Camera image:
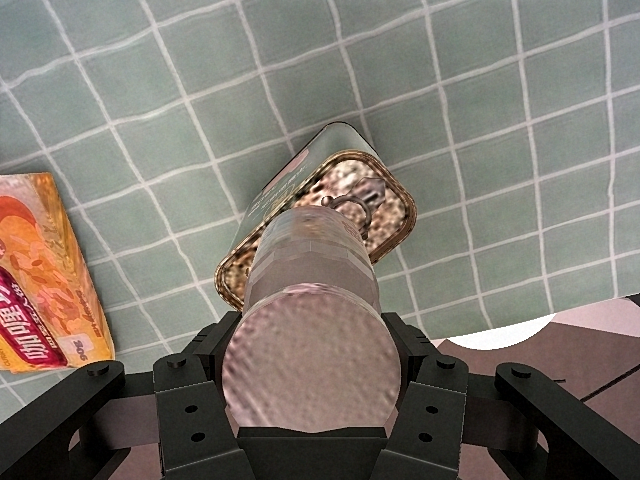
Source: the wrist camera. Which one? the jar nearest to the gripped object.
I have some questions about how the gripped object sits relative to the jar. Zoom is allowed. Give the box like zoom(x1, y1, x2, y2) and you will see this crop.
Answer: zoom(190, 210, 460, 480)
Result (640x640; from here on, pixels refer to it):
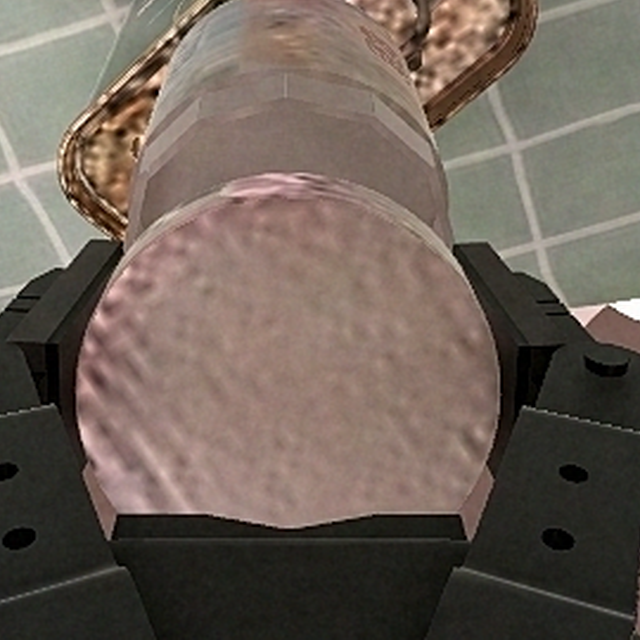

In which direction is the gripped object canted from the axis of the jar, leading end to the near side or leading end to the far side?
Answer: Far side

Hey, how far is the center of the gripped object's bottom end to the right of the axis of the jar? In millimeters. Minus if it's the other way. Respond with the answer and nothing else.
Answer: 0

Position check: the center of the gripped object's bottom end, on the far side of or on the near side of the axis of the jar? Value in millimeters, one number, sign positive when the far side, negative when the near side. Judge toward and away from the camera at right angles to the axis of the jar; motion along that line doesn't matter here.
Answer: 10

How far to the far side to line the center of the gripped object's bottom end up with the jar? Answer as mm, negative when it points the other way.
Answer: -10

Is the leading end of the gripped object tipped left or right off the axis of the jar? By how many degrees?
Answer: 0°

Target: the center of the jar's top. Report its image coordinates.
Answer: [289, 245]

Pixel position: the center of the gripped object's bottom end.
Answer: [288, 362]

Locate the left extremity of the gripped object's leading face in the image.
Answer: [91, 365]

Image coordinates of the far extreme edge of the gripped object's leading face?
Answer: [290, 541]

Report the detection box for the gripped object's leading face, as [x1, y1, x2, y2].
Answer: [91, 172, 485, 541]

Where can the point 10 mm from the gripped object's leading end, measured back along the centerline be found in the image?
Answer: [288, 399]

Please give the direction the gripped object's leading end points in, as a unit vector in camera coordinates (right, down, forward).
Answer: [-0.02, -0.16, 0.99]

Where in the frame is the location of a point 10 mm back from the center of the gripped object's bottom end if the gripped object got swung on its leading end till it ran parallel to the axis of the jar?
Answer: [289, 417]

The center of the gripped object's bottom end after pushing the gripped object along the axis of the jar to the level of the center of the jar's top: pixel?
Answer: [288, 297]

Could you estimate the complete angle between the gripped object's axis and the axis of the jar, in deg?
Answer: 16°
